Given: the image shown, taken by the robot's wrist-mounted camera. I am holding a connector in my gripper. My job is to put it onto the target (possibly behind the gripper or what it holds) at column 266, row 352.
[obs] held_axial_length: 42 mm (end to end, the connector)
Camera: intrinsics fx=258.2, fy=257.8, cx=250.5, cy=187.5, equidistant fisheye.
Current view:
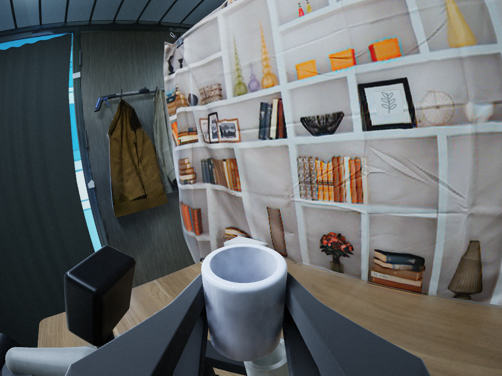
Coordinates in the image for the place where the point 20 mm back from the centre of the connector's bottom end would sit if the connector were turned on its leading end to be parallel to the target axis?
(238, 302)
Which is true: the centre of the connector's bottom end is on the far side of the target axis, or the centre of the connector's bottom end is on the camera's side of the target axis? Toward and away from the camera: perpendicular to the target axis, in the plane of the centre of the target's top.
camera's side
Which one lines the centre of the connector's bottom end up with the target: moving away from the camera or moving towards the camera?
away
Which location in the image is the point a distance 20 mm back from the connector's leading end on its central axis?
(244, 305)
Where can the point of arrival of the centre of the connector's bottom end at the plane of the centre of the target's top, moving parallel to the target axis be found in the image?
(251, 360)
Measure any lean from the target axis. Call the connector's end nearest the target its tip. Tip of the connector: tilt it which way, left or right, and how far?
8° to the right
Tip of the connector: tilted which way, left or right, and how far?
8° to the left
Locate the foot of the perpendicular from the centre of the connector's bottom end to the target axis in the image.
(262, 326)
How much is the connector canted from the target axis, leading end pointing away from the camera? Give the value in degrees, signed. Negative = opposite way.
7
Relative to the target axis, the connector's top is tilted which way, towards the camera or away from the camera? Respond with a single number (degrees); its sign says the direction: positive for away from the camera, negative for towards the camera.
-7
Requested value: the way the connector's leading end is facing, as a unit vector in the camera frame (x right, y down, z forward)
[0.00, 0.96, 0.27]
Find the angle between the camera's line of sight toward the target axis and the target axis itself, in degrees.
44
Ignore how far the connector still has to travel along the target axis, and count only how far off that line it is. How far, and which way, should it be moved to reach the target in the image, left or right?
8.7 mm right
